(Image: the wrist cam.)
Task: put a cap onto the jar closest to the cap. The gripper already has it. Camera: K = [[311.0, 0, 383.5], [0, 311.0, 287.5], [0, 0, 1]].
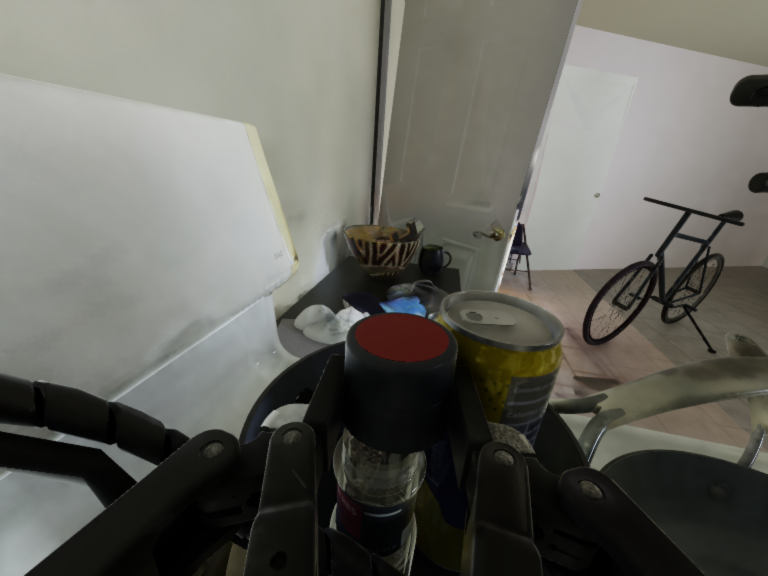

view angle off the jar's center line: 42°
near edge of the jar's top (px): (377,470)
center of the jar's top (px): (382,434)
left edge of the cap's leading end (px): (341,401)
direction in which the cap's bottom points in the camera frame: [-0.06, 0.93, 0.36]
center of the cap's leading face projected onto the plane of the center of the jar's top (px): (392,435)
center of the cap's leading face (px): (395,407)
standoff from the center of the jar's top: 0.0153 m
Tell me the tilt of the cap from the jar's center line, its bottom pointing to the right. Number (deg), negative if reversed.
1
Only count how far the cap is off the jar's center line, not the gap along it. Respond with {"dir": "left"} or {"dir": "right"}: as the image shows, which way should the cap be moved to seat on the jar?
{"dir": "left"}
